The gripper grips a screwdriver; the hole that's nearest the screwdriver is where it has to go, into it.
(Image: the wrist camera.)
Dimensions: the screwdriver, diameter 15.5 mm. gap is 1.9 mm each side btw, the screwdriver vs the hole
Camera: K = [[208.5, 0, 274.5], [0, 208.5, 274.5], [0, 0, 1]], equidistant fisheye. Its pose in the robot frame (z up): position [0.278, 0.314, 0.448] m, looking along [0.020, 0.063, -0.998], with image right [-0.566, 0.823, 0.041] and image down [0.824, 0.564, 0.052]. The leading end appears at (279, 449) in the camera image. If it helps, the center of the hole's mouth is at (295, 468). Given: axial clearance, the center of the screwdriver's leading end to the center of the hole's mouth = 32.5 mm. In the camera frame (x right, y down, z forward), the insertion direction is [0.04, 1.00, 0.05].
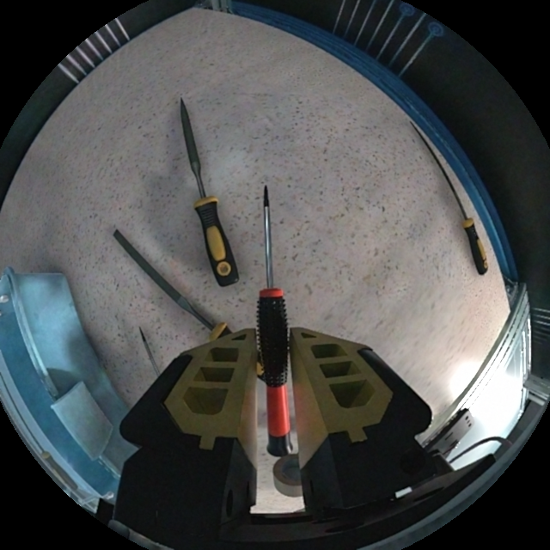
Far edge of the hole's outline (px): (295, 458)
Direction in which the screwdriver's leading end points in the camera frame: [0.05, 1.00, -0.02]
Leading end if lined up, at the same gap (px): (296, 441)
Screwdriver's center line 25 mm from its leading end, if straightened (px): (278, 421)
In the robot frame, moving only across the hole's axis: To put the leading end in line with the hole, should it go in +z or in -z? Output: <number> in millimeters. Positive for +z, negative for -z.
-5.4
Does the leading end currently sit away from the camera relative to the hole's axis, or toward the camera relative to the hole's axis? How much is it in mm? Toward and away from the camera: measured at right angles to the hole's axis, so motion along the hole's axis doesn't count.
6.1 mm toward
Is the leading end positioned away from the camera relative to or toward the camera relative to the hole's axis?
Toward
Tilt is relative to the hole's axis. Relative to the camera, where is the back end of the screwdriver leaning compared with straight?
Away from the camera
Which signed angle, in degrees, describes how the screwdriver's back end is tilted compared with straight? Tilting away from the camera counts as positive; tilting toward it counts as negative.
+4°
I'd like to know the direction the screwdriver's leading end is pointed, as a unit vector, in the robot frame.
[0.79, 0.60, 0.08]
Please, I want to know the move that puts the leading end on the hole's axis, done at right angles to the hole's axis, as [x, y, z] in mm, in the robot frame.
[-6.1, 8.1, -5.4]
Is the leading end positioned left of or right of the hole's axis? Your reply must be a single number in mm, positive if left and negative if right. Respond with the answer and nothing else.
9.7
